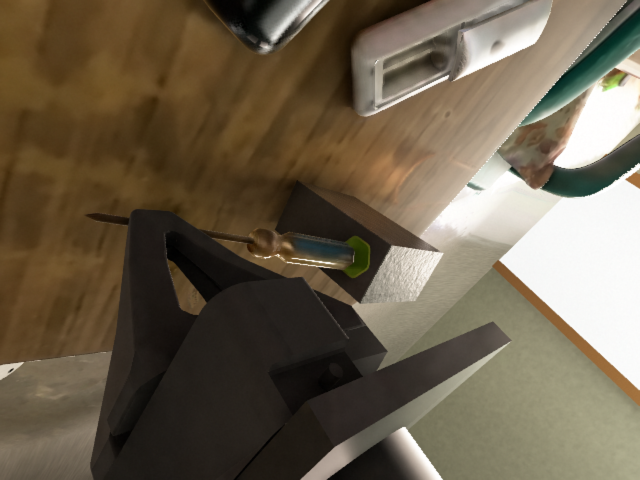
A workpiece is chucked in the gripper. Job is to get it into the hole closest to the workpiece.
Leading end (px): (348, 256)
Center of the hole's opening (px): (354, 256)
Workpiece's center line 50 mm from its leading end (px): (264, 243)
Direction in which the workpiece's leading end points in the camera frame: [0.75, 0.14, 0.64]
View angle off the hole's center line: 37 degrees
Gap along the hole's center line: 2.2 mm
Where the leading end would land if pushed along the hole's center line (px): (351, 256)
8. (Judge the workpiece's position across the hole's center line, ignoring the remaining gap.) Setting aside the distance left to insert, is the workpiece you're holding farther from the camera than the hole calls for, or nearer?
Farther
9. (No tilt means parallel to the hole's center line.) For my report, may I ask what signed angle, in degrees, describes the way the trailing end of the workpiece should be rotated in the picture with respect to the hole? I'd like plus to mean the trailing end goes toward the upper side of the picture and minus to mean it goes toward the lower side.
-2°
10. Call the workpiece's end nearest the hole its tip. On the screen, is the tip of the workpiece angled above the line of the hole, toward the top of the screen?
No
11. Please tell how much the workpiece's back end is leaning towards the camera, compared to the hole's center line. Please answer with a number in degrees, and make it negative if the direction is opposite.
-8
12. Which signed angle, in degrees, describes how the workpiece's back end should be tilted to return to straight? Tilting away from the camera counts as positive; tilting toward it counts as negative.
-8°
